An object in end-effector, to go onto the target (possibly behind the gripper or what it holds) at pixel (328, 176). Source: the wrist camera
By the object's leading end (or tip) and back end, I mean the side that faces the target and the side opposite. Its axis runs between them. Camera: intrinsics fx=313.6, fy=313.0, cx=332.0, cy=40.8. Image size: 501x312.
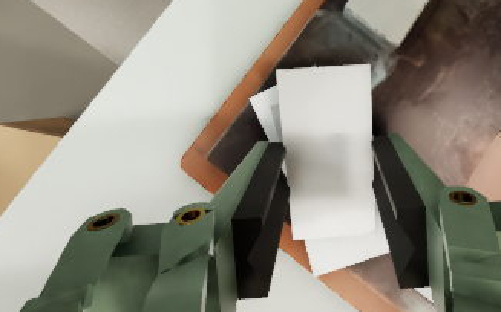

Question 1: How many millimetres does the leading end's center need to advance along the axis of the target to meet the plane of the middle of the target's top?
Unclear from nearly end-on: roughly 5 to 21 mm. A look from the side would settle it.
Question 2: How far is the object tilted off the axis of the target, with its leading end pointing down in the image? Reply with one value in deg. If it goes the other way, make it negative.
-21.6
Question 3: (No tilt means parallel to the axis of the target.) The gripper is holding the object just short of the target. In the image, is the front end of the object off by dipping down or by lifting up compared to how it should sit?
up
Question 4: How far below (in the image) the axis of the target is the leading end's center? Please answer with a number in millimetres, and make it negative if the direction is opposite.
-12.4
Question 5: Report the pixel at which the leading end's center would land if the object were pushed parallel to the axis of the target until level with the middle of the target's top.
x=328, y=147
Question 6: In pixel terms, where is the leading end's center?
x=329, y=155
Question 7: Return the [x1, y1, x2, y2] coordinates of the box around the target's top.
[269, 83, 392, 278]
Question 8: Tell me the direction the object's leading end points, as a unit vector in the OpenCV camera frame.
[-0.03, -0.22, 0.97]
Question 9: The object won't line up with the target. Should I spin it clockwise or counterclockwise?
Spin it 12.3° counterclockwise.
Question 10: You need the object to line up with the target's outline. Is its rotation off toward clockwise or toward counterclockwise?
It's off toward clockwise.
